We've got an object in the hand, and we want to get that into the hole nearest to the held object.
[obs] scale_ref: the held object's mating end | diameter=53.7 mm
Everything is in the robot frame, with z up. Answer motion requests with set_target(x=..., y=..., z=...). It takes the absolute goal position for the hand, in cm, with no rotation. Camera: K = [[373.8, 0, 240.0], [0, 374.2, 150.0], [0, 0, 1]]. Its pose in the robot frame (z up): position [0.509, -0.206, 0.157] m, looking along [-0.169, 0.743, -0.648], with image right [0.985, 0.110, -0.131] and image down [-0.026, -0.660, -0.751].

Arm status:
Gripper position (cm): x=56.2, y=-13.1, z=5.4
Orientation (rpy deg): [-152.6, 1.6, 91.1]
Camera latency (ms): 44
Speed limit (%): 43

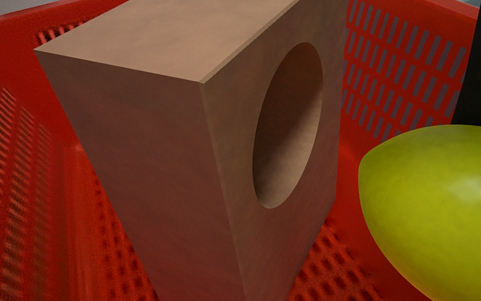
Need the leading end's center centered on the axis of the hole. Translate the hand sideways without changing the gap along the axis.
set_target(x=56.3, y=-13.0, z=5.9)
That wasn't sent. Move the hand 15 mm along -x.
set_target(x=54.7, y=-13.1, z=5.4)
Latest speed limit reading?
43%
